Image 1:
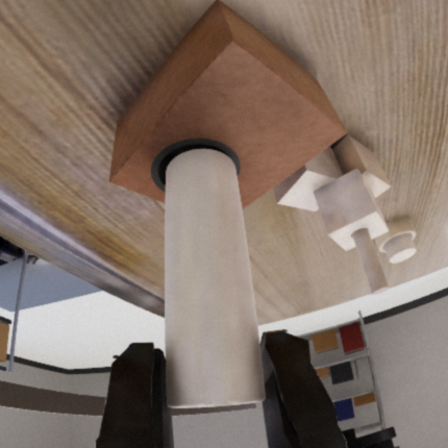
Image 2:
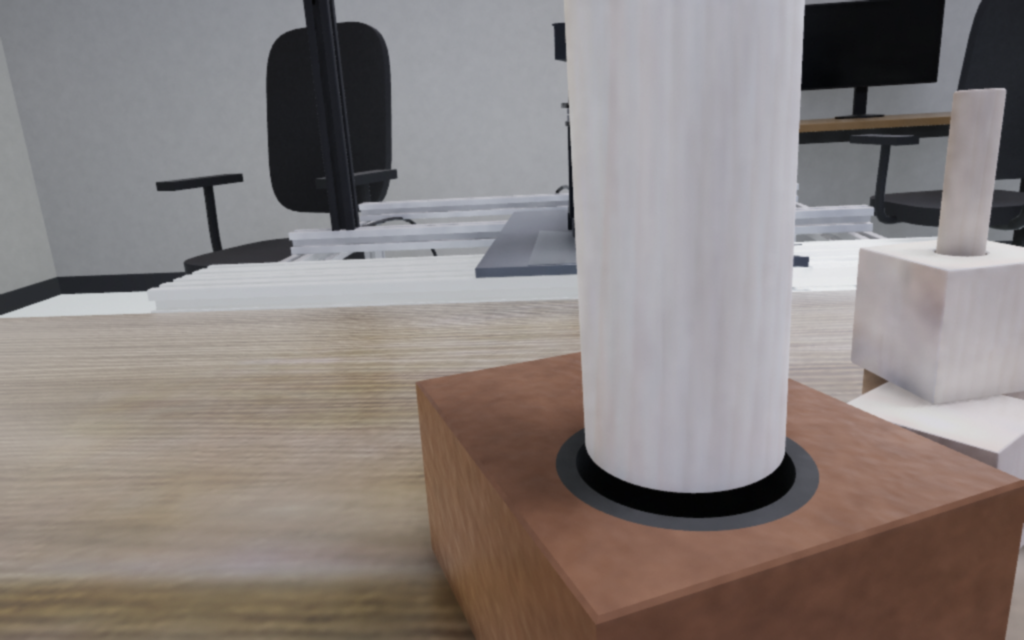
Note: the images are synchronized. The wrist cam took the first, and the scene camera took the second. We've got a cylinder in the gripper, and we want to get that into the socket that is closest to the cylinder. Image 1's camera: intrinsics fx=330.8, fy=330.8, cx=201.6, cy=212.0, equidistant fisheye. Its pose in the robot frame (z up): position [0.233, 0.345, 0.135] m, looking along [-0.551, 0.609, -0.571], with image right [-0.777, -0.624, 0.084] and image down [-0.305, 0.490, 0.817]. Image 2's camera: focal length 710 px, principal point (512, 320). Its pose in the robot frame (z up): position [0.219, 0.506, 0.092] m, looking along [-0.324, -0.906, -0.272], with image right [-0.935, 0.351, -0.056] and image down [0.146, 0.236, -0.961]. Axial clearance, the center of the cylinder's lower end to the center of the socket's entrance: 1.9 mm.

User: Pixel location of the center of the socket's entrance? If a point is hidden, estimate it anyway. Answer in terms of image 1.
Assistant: (195, 171)
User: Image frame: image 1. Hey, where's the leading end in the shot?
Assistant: (200, 173)
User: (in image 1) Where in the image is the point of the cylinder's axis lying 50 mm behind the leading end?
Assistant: (208, 285)
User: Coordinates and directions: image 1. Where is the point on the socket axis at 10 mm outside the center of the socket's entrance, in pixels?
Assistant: (197, 189)
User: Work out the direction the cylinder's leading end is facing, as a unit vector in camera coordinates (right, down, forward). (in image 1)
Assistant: [-0.06, -0.82, 0.57]
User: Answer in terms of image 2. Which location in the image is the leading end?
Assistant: (681, 442)
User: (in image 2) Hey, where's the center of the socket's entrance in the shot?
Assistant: (682, 460)
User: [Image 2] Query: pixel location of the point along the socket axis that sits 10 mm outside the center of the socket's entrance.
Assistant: (682, 399)
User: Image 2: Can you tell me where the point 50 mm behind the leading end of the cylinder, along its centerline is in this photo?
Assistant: (681, 103)
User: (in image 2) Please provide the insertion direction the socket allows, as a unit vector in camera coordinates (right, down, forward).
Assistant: [0.06, 0.96, 0.27]
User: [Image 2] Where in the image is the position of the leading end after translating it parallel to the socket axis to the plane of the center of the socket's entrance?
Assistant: (681, 454)
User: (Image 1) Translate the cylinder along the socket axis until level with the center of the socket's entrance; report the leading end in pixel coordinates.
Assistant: (200, 170)
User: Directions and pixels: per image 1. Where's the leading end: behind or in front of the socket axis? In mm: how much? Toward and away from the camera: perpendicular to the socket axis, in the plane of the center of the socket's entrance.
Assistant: In front, 0.6 mm
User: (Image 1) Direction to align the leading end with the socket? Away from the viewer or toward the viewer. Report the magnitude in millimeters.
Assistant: Away, 0.6 mm
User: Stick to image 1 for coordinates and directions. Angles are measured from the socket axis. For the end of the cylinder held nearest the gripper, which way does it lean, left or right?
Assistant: left
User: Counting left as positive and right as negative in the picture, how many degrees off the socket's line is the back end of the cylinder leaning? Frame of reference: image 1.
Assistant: 2°
